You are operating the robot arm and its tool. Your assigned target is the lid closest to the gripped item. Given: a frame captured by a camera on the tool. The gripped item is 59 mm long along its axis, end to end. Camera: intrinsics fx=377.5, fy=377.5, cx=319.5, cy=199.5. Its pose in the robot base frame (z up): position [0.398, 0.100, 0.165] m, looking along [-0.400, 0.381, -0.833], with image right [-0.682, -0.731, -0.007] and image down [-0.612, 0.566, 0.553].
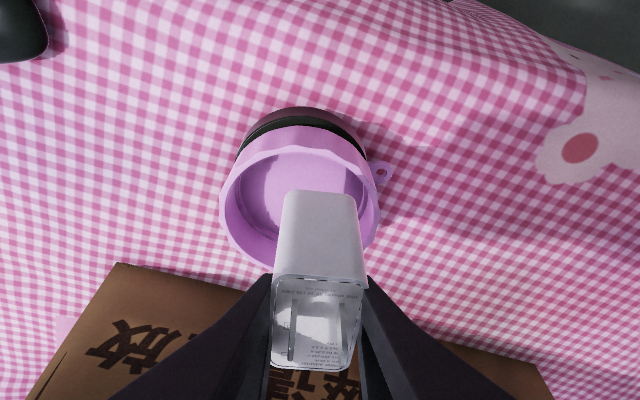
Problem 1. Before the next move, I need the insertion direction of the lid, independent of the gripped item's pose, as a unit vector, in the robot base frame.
[0.00, 0.00, -1.00]
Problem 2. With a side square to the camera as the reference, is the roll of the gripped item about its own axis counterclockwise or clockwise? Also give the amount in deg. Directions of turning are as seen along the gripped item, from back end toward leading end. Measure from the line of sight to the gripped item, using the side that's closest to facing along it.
Clockwise, 6°
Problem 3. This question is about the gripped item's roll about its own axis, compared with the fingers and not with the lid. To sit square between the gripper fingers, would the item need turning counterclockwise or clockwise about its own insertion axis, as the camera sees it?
Counterclockwise
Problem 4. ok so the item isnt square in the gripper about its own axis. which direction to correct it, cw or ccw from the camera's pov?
ccw
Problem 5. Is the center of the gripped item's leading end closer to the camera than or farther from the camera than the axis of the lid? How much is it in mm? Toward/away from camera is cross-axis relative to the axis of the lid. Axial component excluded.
Closer, 5 mm
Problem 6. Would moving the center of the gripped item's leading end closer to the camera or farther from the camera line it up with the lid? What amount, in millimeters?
Farther, 5 mm
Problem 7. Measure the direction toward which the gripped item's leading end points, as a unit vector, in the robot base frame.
[-0.01, 0.02, -1.00]
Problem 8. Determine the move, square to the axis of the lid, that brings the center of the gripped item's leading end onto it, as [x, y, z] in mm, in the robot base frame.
[1.7, 8.1, 0.0]
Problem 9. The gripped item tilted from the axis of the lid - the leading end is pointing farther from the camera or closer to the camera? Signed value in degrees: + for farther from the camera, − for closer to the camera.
+1
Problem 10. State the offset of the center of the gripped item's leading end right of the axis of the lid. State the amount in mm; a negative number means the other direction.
+7
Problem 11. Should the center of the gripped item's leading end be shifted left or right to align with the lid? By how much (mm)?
Left, 7 mm
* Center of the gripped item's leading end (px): [315, 234]
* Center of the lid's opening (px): [299, 218]
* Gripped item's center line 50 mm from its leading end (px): [313, 347]
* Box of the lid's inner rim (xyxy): [225, 152, 373, 272]
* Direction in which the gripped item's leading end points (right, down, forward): [0.00, -0.54, 0.84]
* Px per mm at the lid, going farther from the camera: 1.9
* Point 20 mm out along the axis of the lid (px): [296, 249]
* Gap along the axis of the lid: 16 mm
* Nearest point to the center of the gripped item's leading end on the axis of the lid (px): [297, 242]
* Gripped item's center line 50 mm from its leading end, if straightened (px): [312, 349]
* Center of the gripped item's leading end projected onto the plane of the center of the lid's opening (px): [316, 210]
